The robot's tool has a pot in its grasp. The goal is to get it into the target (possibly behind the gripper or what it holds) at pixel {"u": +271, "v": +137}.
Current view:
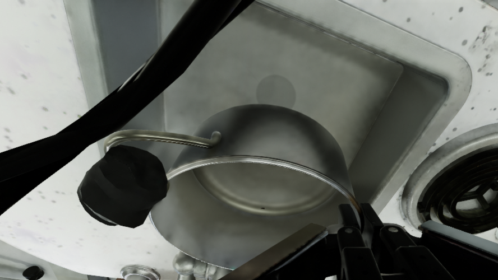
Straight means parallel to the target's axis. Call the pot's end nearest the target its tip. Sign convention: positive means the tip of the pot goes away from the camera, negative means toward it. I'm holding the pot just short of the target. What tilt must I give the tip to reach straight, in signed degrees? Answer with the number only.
9
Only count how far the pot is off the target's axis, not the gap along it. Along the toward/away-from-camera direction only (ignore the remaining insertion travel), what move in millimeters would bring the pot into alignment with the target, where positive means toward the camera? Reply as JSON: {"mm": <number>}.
{"mm": 17.7}
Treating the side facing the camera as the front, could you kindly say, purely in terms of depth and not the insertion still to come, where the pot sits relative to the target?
Behind it
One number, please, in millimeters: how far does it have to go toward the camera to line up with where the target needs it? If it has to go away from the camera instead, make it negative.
+17.7 mm
